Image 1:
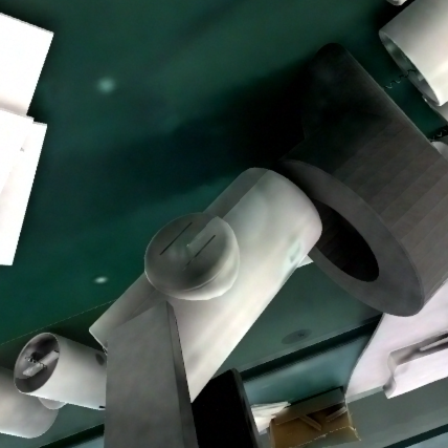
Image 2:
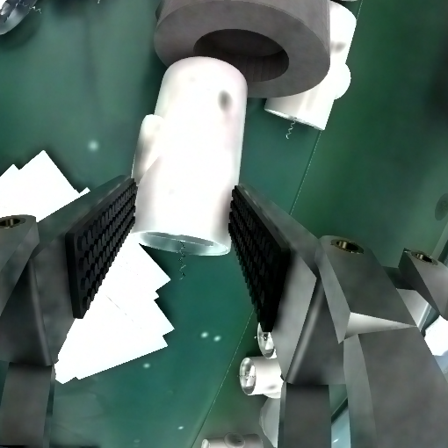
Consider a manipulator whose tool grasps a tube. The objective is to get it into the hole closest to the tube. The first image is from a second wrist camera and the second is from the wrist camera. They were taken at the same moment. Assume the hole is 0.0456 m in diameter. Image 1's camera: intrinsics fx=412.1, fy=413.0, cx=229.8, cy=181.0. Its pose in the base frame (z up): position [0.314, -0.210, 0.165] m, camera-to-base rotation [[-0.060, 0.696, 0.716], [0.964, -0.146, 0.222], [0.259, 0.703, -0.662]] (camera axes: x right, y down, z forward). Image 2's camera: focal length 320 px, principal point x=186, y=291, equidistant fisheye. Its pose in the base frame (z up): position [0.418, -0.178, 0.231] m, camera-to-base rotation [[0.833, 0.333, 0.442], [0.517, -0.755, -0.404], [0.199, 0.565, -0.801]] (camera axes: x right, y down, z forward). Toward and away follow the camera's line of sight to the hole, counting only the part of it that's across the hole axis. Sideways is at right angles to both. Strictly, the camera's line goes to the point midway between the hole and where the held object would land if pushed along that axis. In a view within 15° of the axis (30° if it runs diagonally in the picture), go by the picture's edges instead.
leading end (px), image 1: x=282, y=202
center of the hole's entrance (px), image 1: x=334, y=239
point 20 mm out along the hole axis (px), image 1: x=301, y=270
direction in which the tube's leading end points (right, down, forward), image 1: [0.64, -0.65, 0.42]
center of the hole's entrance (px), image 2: x=240, y=58
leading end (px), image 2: x=205, y=81
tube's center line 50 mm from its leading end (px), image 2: x=192, y=160
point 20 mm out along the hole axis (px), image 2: x=235, y=91
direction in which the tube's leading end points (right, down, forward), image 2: [0.15, -0.99, 0.05]
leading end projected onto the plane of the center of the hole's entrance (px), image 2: x=206, y=75
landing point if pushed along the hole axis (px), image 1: x=288, y=197

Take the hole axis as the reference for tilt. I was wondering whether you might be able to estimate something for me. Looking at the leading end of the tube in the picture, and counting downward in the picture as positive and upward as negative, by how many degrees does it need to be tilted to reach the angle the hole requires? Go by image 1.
+8°

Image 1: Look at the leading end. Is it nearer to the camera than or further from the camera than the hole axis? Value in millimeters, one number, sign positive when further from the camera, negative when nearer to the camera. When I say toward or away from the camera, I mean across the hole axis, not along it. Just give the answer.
5.5

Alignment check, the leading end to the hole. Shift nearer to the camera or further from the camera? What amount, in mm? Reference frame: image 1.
nearer, 5.5 mm

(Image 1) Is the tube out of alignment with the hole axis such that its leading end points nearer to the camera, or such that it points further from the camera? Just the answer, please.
further

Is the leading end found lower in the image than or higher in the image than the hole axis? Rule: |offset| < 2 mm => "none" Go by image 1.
higher

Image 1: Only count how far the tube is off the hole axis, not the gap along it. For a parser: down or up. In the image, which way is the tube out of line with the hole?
up
